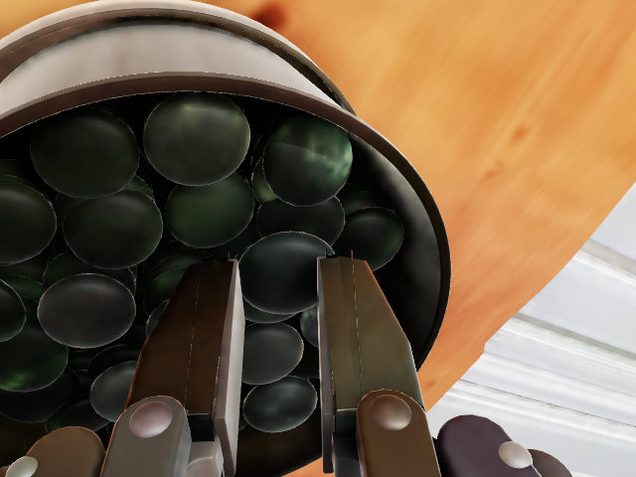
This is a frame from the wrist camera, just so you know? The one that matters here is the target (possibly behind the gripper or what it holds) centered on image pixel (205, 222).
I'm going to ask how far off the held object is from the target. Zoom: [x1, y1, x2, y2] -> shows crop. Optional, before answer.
[130, 120, 400, 390]
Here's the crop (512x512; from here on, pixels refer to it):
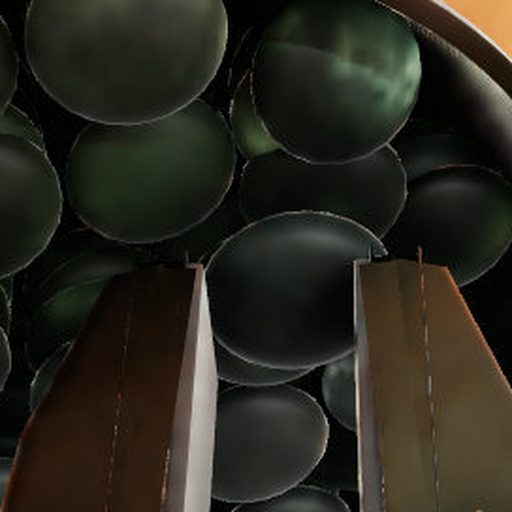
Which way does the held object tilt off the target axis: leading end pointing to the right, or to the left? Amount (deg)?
right, 6°
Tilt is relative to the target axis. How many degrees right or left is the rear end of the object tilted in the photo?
6° left.
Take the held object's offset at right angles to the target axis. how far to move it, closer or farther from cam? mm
closer, 2.5 mm
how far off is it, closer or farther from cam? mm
farther, 2.5 mm
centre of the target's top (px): [142, 193]
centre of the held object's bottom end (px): [296, 281]
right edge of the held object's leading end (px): [391, 260]
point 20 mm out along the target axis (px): [167, 302]
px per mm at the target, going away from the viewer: 6.9
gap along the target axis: 19.6 mm
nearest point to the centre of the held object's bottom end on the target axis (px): [167, 300]
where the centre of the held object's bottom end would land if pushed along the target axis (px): [260, 177]
